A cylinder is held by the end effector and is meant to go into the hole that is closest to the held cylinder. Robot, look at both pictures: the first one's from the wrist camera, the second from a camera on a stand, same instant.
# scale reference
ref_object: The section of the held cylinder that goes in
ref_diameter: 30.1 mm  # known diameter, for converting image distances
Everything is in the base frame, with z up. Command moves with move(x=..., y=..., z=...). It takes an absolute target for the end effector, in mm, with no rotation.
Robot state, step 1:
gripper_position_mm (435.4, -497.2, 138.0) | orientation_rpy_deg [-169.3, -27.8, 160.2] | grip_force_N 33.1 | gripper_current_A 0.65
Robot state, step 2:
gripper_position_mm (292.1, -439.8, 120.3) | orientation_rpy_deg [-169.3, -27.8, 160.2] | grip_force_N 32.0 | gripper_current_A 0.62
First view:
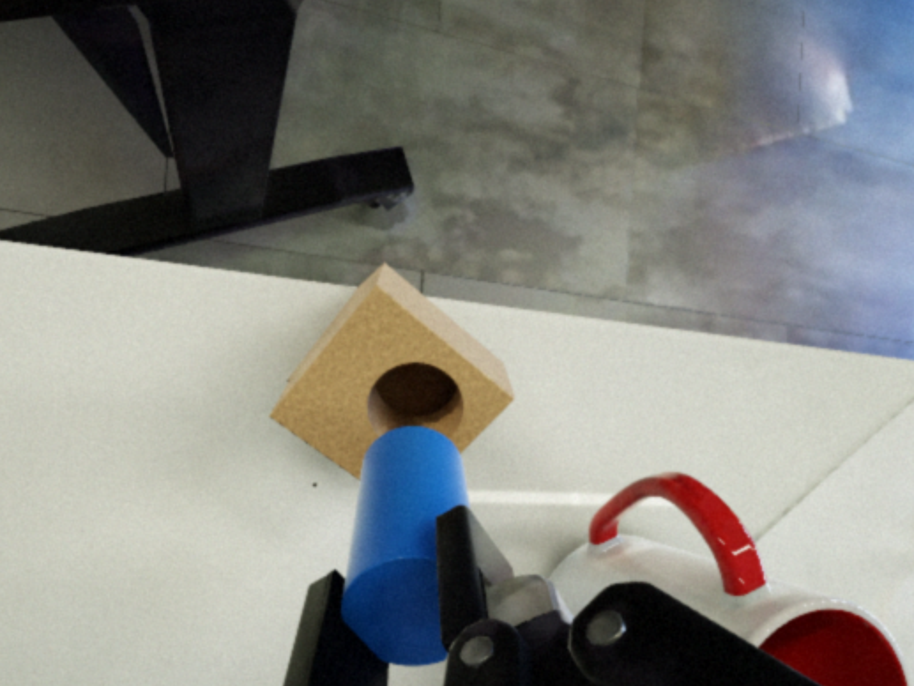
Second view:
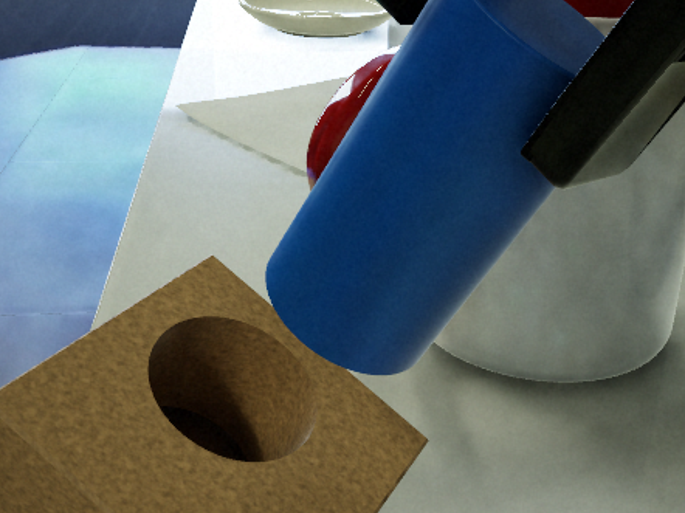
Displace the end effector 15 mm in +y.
move(x=292.1, y=-424.8, z=120.3)

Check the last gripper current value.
0.62 A

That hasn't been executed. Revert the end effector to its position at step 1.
move(x=435.4, y=-497.2, z=138.0)
